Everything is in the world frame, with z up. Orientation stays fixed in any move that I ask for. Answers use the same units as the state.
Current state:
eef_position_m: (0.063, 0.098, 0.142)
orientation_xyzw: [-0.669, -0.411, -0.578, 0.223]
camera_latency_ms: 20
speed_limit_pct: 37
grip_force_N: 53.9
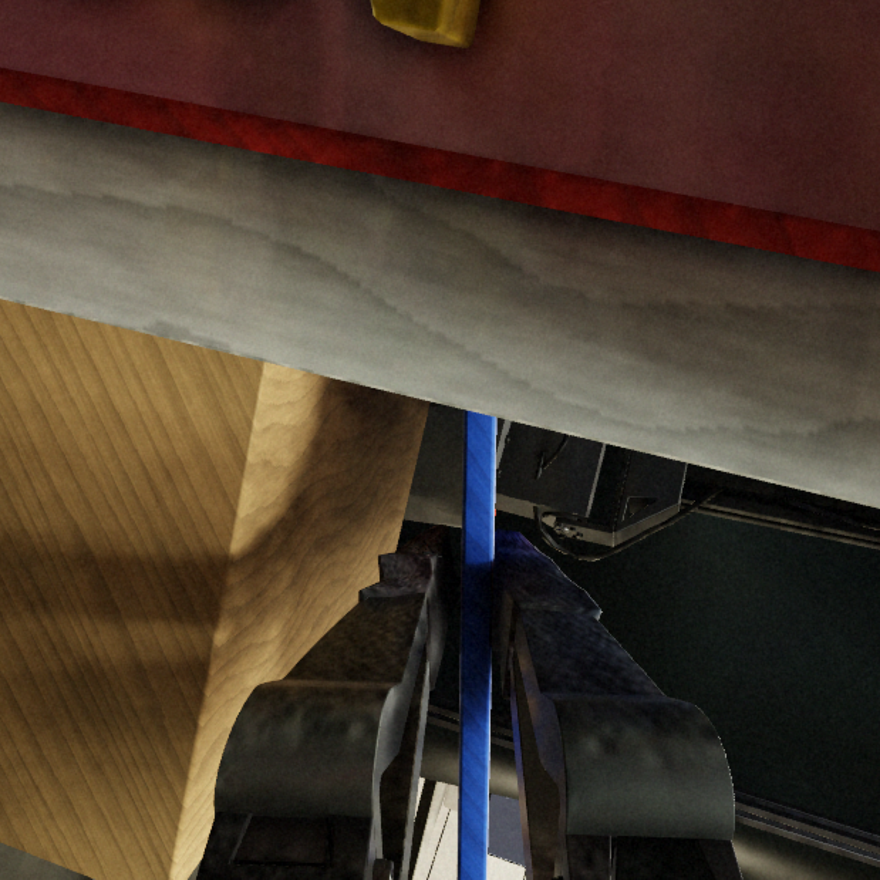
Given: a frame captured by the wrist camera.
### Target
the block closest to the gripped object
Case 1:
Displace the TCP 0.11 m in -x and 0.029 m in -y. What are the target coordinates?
(-0.047, 0.069, 0.142)
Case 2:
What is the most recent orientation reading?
[-0.669, -0.411, -0.578, 0.223]
